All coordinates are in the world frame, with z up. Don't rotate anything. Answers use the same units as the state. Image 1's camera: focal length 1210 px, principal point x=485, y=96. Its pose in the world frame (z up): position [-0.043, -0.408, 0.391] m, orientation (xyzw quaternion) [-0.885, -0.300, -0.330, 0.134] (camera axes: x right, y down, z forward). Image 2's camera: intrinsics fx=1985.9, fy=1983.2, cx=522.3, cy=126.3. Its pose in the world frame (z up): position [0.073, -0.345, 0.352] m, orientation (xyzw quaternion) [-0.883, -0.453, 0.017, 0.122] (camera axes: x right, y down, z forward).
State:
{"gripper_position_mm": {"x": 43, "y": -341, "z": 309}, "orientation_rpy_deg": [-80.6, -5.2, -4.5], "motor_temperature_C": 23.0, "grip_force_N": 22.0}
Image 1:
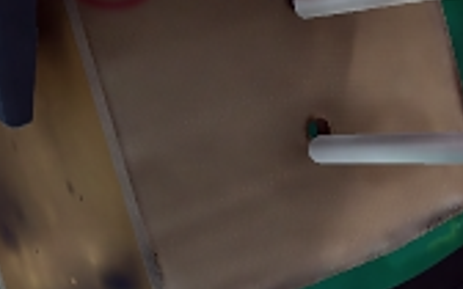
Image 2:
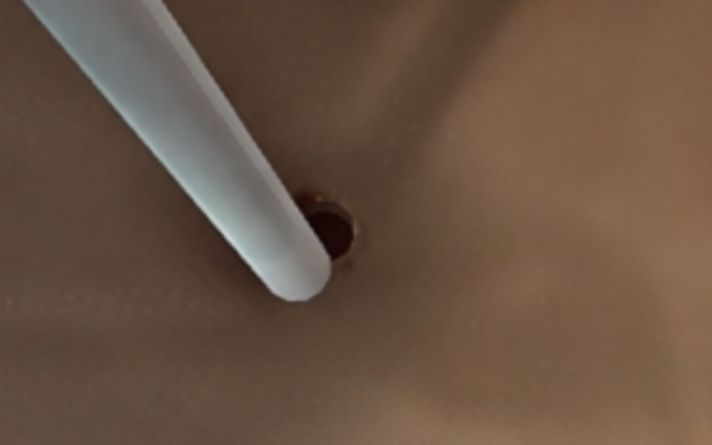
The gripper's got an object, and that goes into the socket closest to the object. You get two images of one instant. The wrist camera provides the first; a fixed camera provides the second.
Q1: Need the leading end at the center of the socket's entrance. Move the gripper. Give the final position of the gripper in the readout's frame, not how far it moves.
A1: {"x": 42, "y": -338, "z": 308}

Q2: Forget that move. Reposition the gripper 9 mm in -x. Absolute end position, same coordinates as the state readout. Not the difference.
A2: {"x": 34, "y": -341, "z": 309}

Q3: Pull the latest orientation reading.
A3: [-80.6, -5.2, -4.5]
